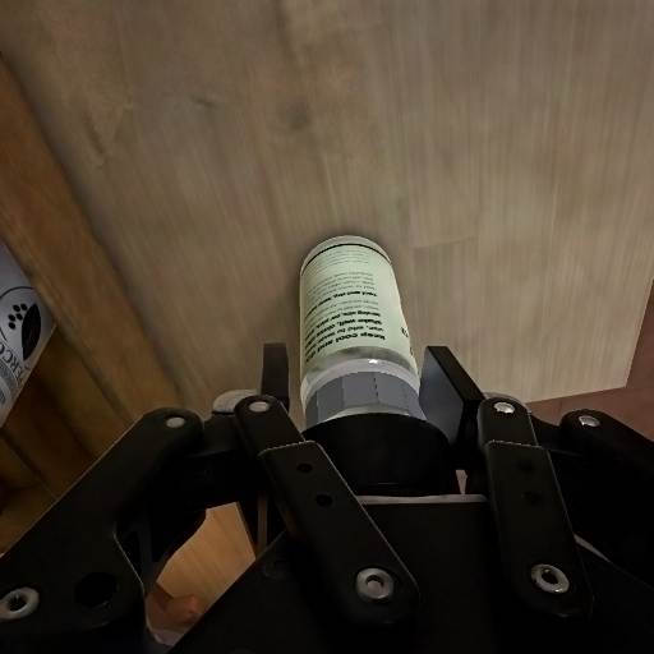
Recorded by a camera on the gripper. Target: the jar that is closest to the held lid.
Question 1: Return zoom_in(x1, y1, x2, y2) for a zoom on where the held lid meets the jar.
zoom_in(100, 140, 500, 540)
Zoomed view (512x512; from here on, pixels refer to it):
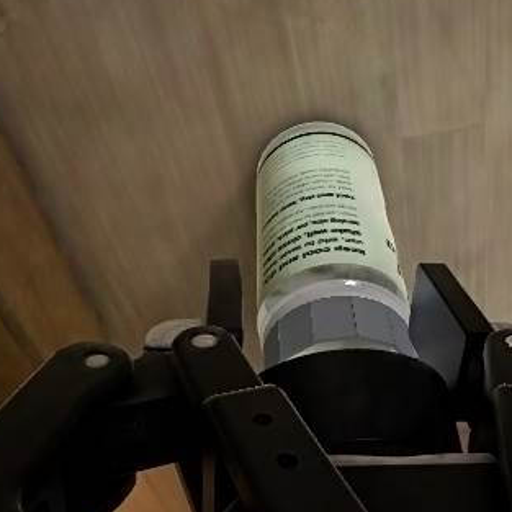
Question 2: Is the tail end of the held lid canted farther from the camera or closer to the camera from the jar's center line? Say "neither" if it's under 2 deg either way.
Farther
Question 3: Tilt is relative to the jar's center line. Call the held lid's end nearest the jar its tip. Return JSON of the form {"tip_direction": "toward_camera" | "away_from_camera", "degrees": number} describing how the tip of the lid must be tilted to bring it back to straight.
{"tip_direction": "away_from_camera", "degrees": 8}
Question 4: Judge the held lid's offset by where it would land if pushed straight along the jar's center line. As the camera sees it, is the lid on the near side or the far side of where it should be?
the near side
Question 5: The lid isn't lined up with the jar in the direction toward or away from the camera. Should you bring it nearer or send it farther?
Farther
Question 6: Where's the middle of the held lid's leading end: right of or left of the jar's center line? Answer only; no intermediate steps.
Left
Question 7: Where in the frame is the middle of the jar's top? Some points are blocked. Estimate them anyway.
[342, 387]
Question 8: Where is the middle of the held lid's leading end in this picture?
[338, 409]
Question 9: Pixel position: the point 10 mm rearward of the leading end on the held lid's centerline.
[343, 452]
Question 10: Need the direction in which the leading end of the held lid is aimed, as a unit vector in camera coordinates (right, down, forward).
[-0.06, -0.73, 0.68]
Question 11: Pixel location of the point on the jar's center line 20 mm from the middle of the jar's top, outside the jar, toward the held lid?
[351, 451]
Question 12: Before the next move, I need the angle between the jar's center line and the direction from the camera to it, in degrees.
52 deg
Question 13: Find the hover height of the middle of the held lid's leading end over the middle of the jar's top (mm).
27 mm
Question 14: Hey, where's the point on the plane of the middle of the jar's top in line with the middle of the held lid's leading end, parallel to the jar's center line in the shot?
[327, 321]
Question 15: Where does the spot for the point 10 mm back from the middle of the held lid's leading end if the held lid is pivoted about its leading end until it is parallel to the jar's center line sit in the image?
[343, 449]
